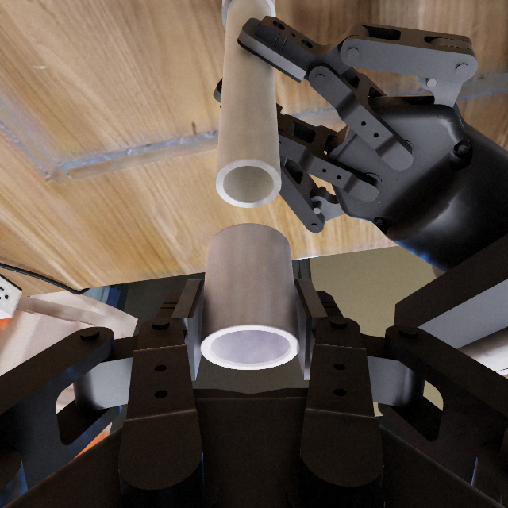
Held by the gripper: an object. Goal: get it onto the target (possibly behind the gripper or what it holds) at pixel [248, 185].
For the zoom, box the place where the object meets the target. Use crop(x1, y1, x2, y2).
crop(90, 60, 380, 350)
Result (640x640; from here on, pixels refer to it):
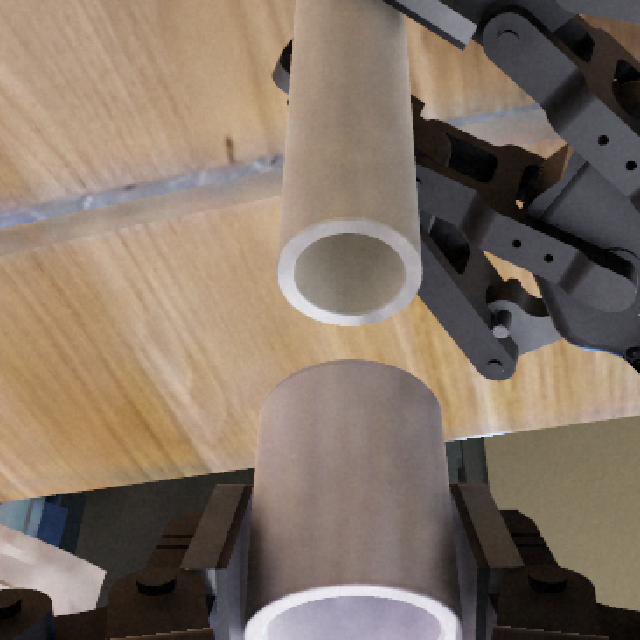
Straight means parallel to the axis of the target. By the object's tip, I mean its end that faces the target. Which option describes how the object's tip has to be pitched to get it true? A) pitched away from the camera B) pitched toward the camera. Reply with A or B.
B
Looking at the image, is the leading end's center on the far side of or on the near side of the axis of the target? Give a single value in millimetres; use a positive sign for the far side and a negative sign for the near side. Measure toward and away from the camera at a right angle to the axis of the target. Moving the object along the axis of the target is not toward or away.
+16.4
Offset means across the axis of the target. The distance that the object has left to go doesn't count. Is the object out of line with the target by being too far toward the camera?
No
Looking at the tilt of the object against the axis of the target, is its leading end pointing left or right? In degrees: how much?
1° left
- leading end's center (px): (350,420)
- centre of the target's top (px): (349,277)
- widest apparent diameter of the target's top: 145 px
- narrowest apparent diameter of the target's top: 104 px
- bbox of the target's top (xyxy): [276, 221, 421, 326]
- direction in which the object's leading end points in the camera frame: [-0.02, -0.78, 0.63]
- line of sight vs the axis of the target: 45°
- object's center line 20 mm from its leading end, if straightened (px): (350,515)
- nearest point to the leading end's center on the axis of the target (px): (348,364)
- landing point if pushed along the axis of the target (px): (350,337)
